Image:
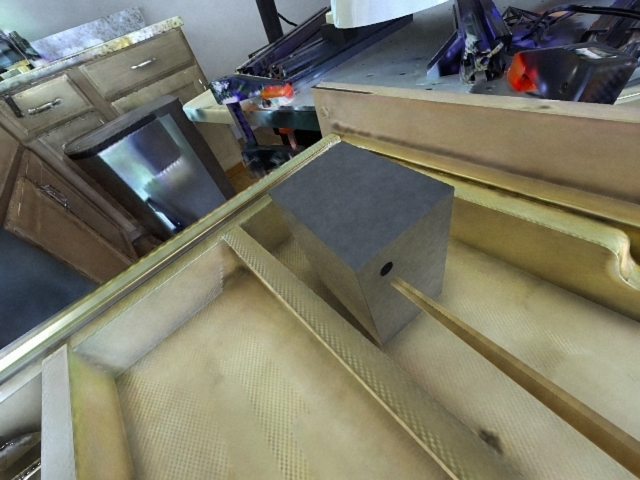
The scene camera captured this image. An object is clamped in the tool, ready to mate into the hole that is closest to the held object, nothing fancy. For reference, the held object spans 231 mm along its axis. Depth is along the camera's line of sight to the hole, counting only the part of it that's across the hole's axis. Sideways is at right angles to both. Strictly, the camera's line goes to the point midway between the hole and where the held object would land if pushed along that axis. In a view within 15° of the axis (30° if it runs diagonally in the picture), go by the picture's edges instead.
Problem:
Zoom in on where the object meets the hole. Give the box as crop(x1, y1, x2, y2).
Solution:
crop(340, 240, 470, 370)
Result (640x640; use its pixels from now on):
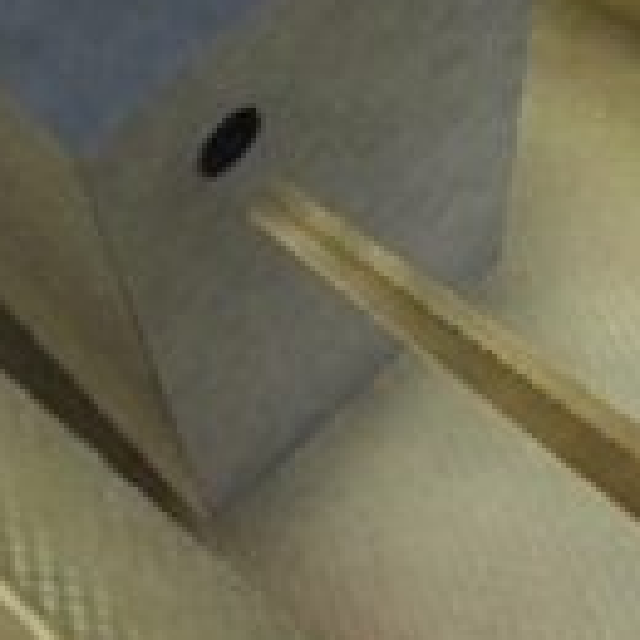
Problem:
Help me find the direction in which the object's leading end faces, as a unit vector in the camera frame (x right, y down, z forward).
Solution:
[-0.61, -0.48, 0.62]
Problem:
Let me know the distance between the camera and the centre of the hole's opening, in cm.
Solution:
8.2 cm
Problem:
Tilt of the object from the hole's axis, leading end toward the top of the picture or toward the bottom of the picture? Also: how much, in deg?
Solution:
3° down
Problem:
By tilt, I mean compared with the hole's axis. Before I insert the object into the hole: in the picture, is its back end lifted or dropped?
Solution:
Lifted
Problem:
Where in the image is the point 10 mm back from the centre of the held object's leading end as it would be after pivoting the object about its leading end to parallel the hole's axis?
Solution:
(399, 308)
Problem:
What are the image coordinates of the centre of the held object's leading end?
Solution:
(263, 197)
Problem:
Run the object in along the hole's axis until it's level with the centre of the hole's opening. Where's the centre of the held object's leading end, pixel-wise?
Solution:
(211, 154)
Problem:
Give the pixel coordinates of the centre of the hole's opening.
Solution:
(229, 142)
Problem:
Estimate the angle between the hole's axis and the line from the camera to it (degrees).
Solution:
64
